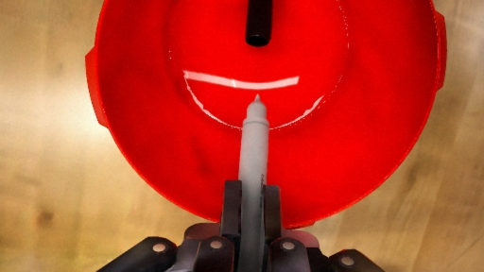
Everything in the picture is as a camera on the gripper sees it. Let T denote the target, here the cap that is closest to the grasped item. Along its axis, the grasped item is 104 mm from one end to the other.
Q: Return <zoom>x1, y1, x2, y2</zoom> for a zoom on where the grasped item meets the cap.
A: <zoom>150, 20, 360, 230</zoom>
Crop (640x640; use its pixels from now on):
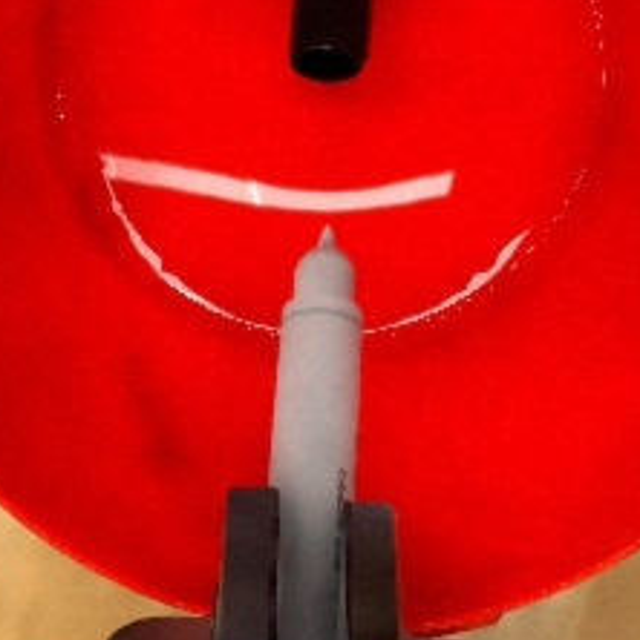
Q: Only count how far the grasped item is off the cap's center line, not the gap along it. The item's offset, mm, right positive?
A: 2.0 mm
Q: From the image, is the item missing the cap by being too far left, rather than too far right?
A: No
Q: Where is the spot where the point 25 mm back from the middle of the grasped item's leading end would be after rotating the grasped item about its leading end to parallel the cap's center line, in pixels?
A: (317, 387)
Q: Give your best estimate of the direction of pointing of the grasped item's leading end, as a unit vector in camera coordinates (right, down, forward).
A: [0.07, -0.88, 0.47]
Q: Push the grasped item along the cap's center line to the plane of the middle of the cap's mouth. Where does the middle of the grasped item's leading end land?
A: (339, 58)
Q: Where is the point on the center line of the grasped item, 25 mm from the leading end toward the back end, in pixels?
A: (318, 375)
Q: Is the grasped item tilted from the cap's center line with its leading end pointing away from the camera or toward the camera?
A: away
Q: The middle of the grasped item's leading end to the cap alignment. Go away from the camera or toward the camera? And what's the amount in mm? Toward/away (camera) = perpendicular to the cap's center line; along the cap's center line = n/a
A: 2.6 mm away
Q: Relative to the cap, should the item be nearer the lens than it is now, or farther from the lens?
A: Farther
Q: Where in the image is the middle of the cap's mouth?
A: (326, 65)
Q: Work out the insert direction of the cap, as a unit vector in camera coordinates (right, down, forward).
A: [0.07, -0.95, 0.30]
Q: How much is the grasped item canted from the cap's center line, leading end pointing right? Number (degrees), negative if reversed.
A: 0
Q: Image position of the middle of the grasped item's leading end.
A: (328, 226)
